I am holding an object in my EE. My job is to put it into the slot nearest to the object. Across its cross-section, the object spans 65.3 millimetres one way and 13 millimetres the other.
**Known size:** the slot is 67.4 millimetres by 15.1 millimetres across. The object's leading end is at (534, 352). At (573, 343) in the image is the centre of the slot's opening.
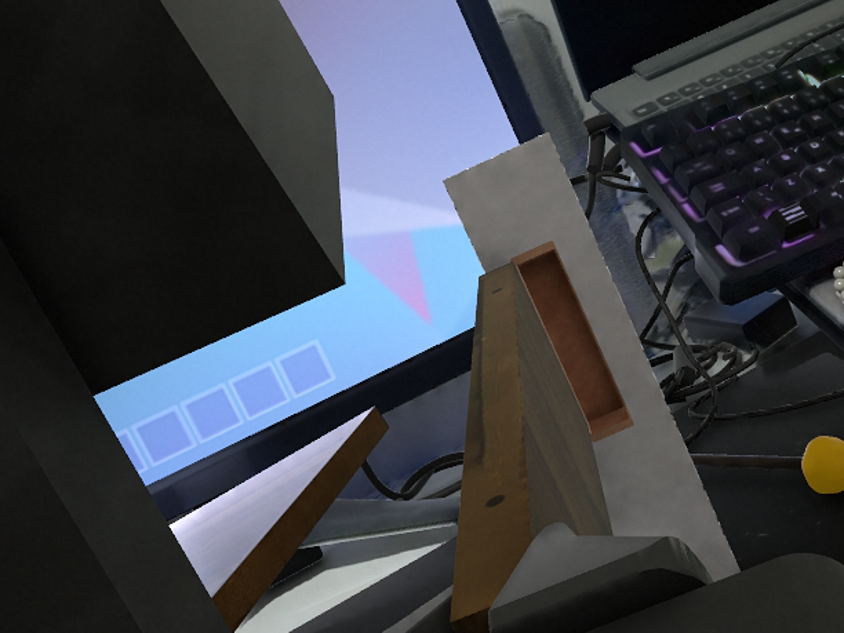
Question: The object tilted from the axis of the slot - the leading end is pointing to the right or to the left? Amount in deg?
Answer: Left, 1.0°
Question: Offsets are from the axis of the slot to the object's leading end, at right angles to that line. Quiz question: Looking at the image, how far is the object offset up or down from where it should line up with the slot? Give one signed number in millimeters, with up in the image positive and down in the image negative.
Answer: -1.2 mm
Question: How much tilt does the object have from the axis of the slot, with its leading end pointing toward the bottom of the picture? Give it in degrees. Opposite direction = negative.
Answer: -5.6
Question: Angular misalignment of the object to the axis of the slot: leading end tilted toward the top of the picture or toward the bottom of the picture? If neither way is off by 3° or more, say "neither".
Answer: Up
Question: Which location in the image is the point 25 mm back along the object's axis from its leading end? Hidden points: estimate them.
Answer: (537, 376)
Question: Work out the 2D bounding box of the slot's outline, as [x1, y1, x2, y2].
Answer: [514, 248, 629, 434]
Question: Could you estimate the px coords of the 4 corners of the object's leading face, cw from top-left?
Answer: (478, 276), (513, 260), (588, 425), (554, 439)
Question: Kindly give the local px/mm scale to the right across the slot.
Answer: 2.8
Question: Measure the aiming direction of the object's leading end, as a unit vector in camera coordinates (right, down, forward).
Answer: [-0.01, -0.28, 0.96]
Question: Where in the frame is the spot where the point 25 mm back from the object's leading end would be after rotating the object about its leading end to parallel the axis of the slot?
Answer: (535, 368)
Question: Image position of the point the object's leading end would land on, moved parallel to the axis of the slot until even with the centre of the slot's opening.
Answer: (533, 346)
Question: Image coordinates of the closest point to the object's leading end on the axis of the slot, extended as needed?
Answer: (574, 349)
